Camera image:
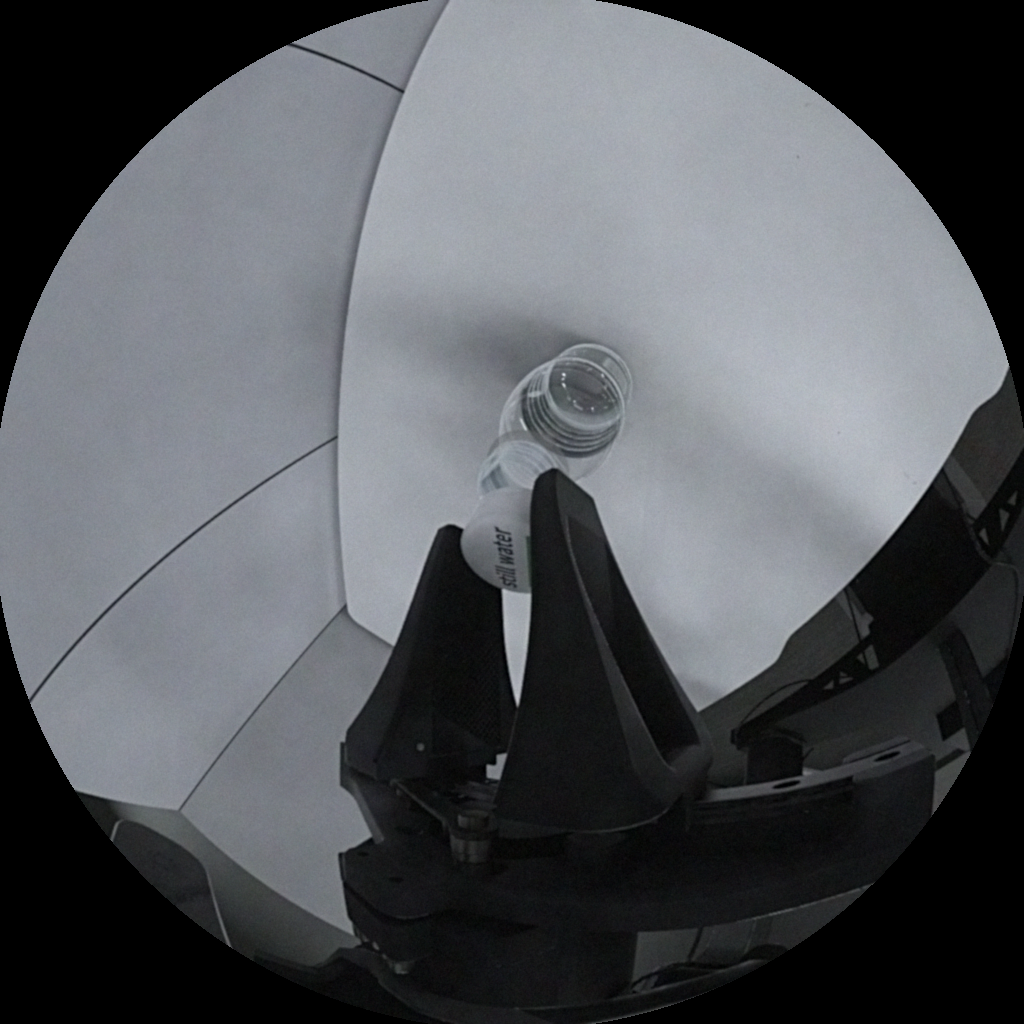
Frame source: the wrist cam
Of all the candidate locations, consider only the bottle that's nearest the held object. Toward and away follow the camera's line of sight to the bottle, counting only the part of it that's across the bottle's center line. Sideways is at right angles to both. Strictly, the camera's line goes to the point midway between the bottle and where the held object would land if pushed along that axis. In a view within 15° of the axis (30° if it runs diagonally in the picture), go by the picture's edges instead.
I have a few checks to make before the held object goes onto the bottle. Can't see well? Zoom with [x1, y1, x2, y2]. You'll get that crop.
[440, 390, 680, 630]
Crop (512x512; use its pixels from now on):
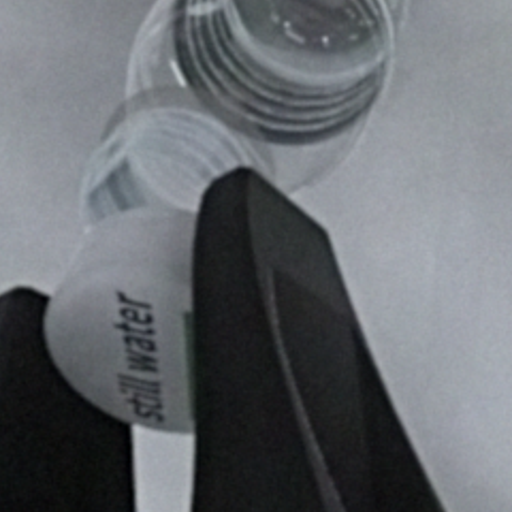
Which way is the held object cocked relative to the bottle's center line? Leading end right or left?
Left
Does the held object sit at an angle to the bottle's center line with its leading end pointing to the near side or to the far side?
Near side
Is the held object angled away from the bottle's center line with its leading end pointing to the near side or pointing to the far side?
Near side
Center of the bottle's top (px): [148, 222]
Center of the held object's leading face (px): [178, 299]
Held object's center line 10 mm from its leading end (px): [159, 351]
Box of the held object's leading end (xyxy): [72, 206, 292, 376]
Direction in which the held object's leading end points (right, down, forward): [0.27, -0.63, 0.73]
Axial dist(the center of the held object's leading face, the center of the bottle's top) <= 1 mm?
No
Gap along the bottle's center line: 1.4 cm
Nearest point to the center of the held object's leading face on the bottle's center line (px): [113, 272]
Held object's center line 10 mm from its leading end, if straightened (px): [153, 343]
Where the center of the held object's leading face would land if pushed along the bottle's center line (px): [208, 246]
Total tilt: 8 degrees
